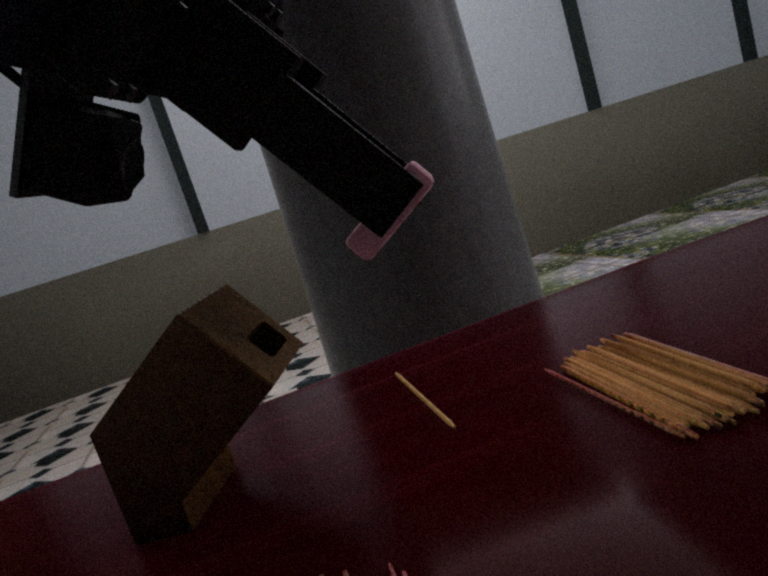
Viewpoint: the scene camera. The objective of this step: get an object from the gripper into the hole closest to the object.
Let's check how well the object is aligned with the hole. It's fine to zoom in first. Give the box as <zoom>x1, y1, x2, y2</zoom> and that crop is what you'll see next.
<zoom>210, 100, 500, 390</zoom>
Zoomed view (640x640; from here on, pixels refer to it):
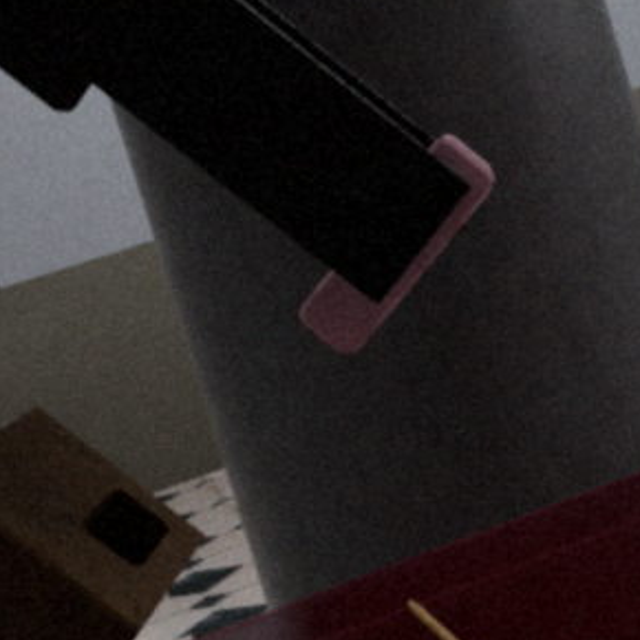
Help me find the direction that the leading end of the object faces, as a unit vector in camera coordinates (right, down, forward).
[-0.63, 0.74, 0.22]
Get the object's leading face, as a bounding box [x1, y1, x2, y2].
[291, 297, 359, 363]
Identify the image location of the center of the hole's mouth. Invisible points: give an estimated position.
[127, 526]
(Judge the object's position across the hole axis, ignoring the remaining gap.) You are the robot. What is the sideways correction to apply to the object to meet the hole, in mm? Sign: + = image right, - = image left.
-4 mm
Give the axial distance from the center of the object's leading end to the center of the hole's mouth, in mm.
34 mm
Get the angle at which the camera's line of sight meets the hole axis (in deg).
67°
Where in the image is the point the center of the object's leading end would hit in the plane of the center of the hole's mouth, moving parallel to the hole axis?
[157, 547]
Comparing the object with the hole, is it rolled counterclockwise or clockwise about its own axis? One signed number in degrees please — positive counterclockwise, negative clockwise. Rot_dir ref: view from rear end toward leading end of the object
1
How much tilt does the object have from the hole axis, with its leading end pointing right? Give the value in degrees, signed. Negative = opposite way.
-1
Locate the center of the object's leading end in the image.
[327, 329]
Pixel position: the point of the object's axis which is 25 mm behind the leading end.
[466, 159]
